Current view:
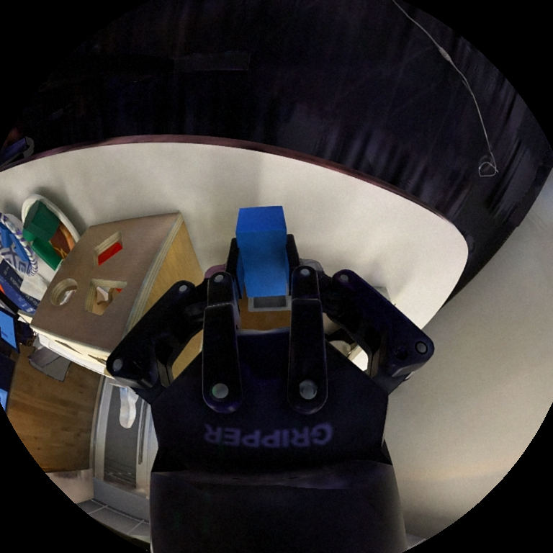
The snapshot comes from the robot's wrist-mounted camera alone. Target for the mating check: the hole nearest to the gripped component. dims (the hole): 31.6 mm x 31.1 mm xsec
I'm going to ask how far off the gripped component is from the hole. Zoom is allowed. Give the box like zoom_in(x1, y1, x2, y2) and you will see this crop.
zoom_in(210, 210, 340, 340)
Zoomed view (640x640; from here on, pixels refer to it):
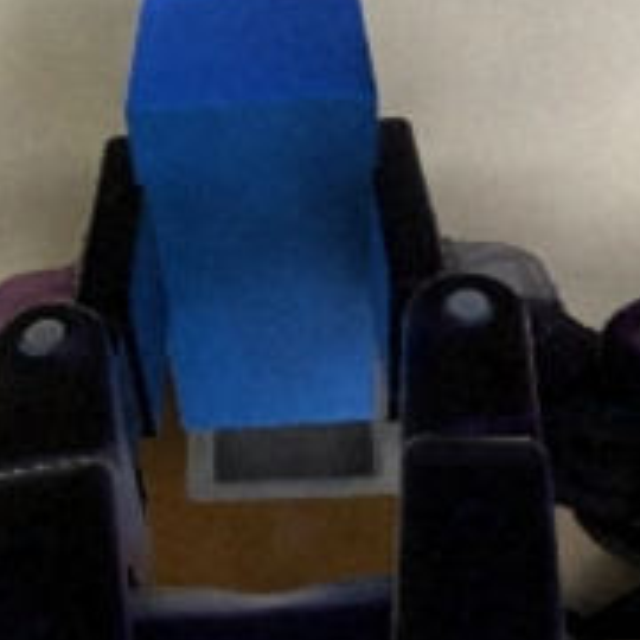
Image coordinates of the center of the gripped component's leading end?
(275, 355)
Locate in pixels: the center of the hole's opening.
(291, 397)
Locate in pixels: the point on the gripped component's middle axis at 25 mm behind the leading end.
(265, 241)
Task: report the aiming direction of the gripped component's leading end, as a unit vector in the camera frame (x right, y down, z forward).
[0.02, 0.69, 0.73]
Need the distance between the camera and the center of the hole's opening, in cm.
18.6 cm
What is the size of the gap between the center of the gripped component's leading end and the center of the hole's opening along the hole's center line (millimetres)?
18.4
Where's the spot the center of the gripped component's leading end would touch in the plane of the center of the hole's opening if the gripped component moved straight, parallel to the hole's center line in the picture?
(278, 400)
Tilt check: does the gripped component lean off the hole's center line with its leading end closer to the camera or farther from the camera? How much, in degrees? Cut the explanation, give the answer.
15.7° closer
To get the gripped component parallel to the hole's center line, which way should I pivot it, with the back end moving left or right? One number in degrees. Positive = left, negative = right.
-0.7
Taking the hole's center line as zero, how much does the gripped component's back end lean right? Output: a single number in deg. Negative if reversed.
-0.7
